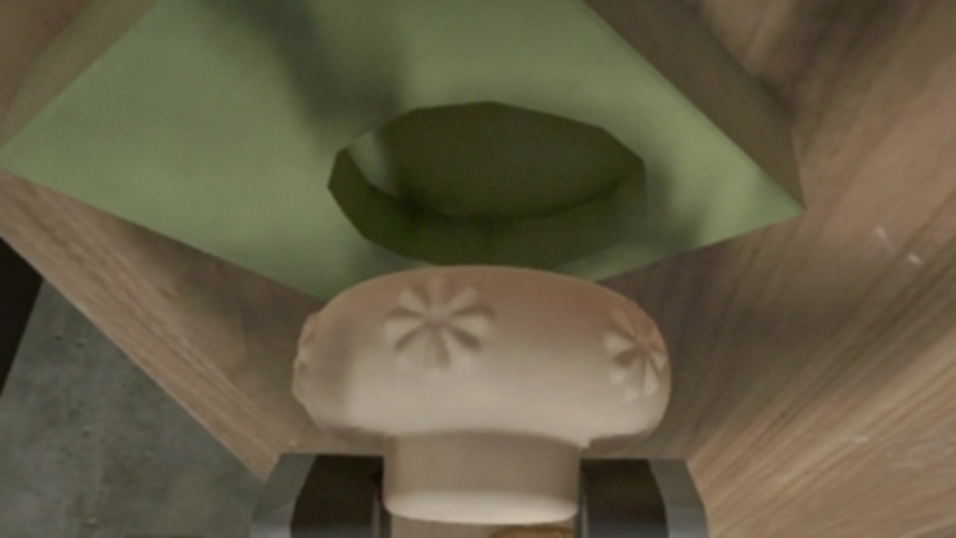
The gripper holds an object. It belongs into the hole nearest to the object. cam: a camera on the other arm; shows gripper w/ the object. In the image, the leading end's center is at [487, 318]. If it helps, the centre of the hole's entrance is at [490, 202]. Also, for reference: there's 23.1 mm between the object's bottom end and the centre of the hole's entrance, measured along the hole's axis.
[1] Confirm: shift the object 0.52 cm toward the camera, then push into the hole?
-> No. That move goes the wrong way. Tilt the object's back end 4° toward the camera, pivoting on its leading end. Shift the object 0.52 cm away from the camera. Then guide it straight in.
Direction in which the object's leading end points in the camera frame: [0.03, -0.89, 0.46]
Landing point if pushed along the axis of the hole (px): [492, 185]
